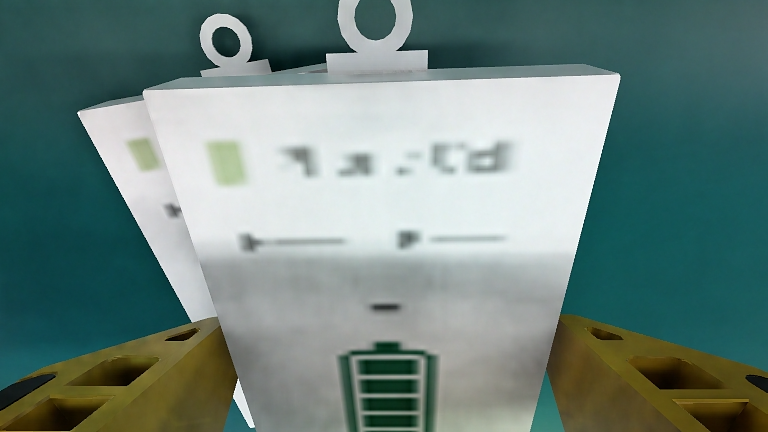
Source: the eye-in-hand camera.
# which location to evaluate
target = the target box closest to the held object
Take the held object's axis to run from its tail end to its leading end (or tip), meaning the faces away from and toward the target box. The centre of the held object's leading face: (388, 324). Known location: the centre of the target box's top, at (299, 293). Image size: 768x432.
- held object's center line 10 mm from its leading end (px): (388, 353)
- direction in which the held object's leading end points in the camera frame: [0.02, -0.48, 0.88]
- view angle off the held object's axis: 45°
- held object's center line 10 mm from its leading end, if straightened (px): (390, 353)
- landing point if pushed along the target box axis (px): (385, 279)
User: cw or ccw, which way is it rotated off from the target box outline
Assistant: cw
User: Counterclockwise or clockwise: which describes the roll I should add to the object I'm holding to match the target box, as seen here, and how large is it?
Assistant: Counterclockwise, 7°.
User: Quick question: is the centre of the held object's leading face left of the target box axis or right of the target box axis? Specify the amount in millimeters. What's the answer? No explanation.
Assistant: 28 mm right
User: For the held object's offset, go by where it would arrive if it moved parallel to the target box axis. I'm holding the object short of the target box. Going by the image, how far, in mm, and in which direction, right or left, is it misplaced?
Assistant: 28 mm, right
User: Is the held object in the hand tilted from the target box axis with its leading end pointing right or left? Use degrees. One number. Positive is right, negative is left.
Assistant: 3
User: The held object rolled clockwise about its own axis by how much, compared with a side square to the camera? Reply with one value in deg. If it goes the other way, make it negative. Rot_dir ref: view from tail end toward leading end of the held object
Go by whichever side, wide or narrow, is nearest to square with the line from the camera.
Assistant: -2
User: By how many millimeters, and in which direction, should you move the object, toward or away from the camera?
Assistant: 9 mm away from the camera
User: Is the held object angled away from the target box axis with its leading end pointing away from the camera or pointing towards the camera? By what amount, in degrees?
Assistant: 1° towards
